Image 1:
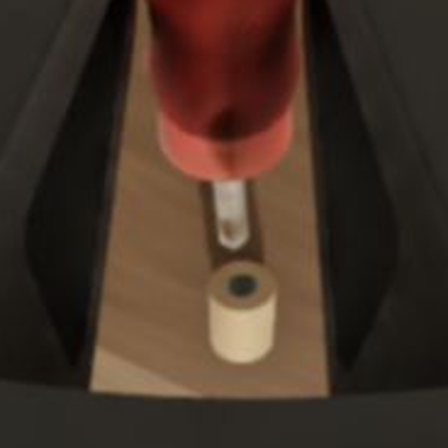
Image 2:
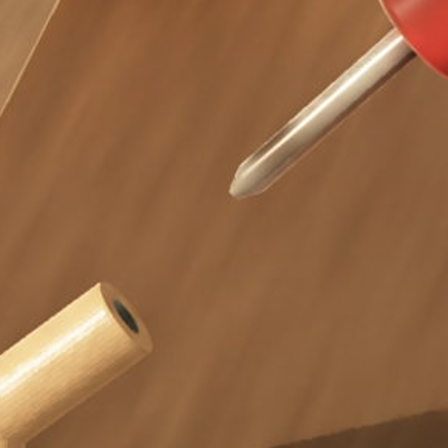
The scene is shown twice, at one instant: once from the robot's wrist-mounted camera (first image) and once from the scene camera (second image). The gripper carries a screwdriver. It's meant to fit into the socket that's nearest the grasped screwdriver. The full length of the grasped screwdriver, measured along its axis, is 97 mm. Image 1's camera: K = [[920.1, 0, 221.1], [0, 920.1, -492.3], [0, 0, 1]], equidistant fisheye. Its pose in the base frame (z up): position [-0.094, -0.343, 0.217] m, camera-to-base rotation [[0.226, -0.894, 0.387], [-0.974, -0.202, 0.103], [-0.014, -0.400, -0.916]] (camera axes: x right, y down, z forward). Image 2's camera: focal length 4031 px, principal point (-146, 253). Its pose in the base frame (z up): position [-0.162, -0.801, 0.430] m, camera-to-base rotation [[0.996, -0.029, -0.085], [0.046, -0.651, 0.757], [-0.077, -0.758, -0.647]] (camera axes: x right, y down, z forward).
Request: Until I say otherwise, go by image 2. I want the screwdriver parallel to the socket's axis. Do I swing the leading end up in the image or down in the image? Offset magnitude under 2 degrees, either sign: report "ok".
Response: Up
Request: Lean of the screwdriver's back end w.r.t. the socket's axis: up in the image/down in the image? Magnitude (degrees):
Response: Up, 3 degrees
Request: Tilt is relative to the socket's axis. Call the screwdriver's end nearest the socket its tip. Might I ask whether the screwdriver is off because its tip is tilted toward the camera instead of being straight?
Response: No
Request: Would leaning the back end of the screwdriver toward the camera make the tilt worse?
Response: Yes
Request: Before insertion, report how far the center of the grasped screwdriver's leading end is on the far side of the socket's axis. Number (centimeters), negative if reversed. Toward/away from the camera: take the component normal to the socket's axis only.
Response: -0.25
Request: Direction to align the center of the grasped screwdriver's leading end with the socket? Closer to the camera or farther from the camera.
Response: Farther
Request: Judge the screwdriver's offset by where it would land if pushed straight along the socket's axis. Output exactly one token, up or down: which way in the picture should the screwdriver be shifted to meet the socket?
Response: down
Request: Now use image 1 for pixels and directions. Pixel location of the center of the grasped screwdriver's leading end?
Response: (234, 245)
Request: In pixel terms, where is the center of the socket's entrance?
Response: (242, 285)
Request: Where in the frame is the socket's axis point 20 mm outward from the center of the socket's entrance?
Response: (242, 232)
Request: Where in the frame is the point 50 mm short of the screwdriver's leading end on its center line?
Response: (230, 69)
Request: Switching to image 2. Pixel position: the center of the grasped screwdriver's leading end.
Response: (232, 194)
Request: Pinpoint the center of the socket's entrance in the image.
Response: (126, 316)
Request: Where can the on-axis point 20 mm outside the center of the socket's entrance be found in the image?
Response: (235, 237)
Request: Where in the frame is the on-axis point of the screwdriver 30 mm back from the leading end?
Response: (392, 61)
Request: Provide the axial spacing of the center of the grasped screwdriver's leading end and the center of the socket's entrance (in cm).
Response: 2.39 cm
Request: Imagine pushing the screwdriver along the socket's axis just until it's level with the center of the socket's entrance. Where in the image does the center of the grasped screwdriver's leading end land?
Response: (101, 290)
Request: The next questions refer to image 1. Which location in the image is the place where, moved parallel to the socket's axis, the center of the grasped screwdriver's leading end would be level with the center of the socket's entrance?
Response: (234, 308)
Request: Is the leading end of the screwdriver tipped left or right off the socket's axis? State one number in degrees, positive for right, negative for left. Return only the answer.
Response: 1
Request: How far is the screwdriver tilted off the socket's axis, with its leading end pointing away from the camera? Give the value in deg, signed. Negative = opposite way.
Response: 4
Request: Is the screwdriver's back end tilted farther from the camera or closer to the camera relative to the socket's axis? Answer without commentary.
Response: Closer
